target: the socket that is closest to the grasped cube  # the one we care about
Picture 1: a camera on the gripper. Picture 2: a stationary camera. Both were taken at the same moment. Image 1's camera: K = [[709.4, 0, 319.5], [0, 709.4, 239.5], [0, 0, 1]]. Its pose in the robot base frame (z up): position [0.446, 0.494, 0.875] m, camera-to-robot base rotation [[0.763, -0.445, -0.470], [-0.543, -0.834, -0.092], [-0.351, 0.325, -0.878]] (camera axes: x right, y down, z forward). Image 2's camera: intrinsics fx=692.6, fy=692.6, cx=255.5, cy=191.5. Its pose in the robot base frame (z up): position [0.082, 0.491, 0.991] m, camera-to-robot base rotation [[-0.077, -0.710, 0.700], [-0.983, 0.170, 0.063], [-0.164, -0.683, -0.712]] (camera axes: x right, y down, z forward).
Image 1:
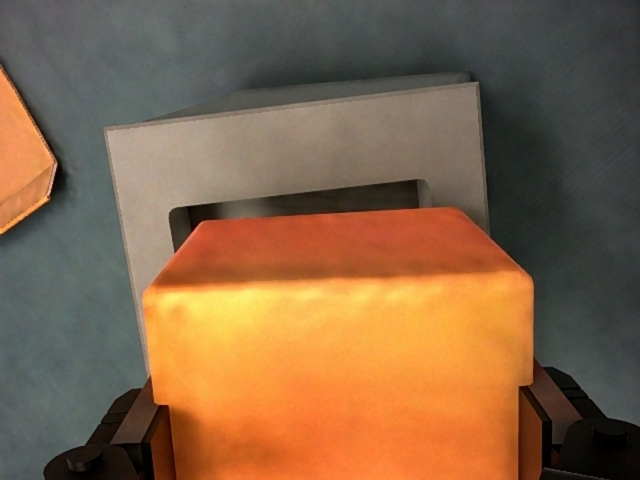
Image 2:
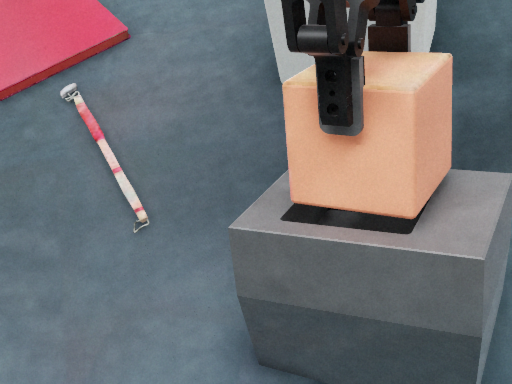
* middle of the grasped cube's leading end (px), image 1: (336, 334)
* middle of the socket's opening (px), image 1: (313, 316)
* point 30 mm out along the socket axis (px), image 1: (312, 354)
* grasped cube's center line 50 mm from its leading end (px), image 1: (342, 417)
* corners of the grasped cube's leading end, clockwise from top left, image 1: (198, 220), (461, 205), (465, 441), (221, 455)
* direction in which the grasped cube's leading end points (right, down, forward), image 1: [0.00, -0.21, 0.98]
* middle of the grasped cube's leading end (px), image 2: (373, 185)
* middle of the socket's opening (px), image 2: (362, 198)
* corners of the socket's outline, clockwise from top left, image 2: (325, 169), (441, 178), (409, 235), (278, 220)
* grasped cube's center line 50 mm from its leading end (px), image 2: (370, 98)
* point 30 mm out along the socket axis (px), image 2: (360, 147)
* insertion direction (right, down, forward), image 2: [0.11, 0.91, 0.40]
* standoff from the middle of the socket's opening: 0.6 cm
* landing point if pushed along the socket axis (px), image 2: (373, 194)
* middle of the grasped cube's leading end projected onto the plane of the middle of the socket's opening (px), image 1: (336, 328)

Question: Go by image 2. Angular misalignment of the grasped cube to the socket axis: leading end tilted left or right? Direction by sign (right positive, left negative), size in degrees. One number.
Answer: -1

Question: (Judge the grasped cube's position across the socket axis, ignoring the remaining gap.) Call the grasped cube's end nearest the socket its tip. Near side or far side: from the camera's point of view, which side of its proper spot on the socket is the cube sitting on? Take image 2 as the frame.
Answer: Far side

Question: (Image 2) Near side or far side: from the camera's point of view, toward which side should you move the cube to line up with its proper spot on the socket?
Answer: Near side

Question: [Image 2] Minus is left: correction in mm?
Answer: -6 mm

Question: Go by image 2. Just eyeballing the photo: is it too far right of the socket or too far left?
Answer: It's too far right.

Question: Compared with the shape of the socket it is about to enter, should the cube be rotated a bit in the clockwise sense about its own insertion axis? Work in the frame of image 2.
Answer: No

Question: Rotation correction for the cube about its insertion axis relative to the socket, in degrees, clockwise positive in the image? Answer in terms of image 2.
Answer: -3
